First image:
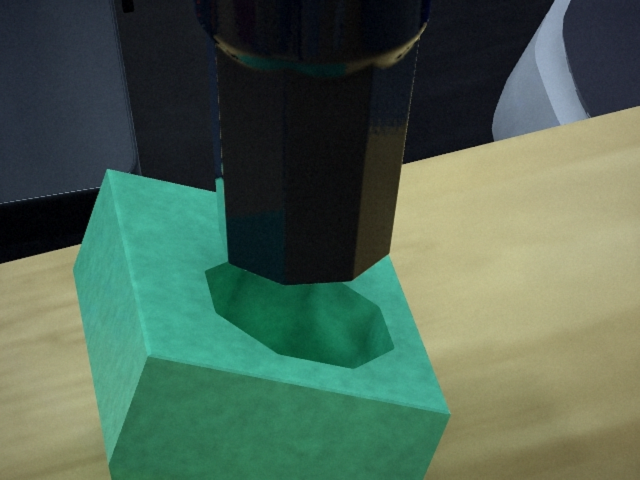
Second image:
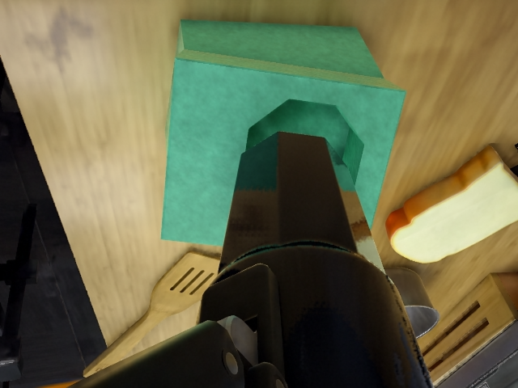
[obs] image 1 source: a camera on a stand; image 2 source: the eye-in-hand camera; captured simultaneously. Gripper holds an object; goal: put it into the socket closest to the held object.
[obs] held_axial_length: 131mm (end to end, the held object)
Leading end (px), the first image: [303, 242]
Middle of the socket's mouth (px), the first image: [299, 309]
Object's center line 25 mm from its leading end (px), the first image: [306, 172]
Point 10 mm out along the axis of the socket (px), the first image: [309, 283]
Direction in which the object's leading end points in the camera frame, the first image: [-0.03, 0.86, 0.51]
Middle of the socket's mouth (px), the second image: [302, 159]
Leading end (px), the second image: [290, 178]
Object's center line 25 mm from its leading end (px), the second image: [292, 212]
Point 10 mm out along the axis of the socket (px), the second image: [305, 165]
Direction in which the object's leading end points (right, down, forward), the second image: [0.01, -0.63, 0.78]
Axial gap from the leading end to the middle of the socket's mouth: 20 mm
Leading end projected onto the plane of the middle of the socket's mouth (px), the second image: [287, 165]
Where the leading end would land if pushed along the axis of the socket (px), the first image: [283, 294]
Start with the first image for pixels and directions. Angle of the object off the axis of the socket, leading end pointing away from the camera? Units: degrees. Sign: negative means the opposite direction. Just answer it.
6
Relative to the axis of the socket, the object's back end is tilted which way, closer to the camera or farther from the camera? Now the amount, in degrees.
6 degrees closer
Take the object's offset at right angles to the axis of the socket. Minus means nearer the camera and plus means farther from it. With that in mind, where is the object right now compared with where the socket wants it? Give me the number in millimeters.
+6 mm
